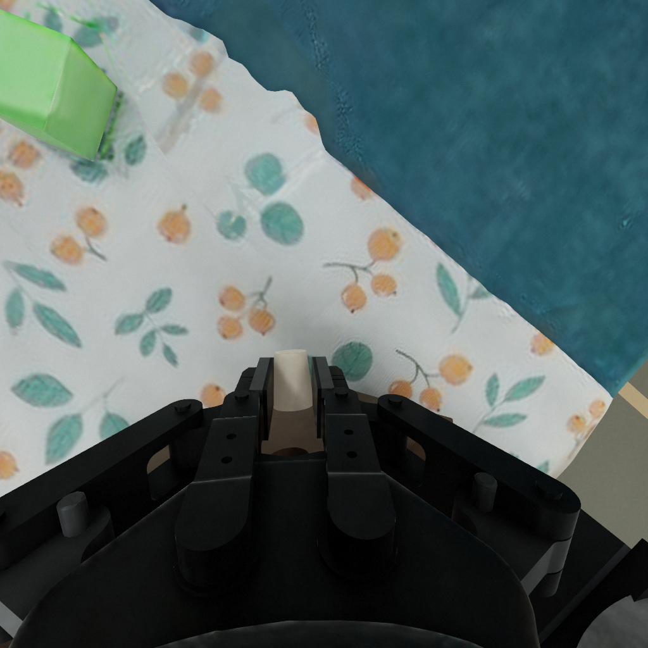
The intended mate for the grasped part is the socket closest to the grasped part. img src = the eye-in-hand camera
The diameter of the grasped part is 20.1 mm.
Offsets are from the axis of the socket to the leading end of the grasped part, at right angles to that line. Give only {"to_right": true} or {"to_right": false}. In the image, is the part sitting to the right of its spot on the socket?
{"to_right": true}
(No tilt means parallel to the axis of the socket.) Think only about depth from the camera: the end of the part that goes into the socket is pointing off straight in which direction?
Toward the camera
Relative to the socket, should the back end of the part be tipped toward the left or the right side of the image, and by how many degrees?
Toward the left side, 4 degrees
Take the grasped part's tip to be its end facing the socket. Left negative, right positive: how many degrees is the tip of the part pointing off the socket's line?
-4°
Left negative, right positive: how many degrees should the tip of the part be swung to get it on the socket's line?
4°
